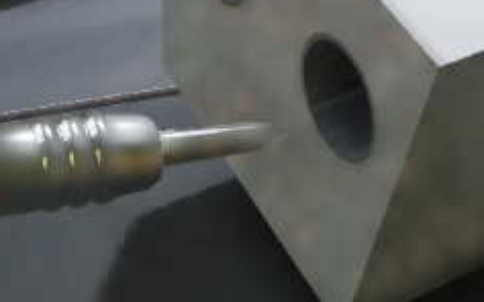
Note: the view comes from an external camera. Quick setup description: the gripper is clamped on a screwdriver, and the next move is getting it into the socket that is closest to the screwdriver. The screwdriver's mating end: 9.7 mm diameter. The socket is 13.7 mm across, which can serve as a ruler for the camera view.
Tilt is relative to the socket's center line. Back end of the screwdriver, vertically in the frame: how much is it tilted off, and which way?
12°, up
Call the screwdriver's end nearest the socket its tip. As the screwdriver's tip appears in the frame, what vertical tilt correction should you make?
Tip tilted up
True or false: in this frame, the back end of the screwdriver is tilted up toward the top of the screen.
True
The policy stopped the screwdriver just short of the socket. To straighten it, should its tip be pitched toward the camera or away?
Its tip should be pitched toward the camera.
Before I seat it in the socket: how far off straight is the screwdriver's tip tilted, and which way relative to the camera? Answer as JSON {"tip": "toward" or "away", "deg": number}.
{"tip": "away", "deg": 3}
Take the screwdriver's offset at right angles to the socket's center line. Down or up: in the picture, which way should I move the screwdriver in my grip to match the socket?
up
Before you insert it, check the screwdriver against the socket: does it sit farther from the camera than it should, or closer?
Farther
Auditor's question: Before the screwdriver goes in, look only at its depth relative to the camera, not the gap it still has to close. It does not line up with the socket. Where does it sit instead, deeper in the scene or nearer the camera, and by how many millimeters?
Deeper in the scene, 3.0 mm
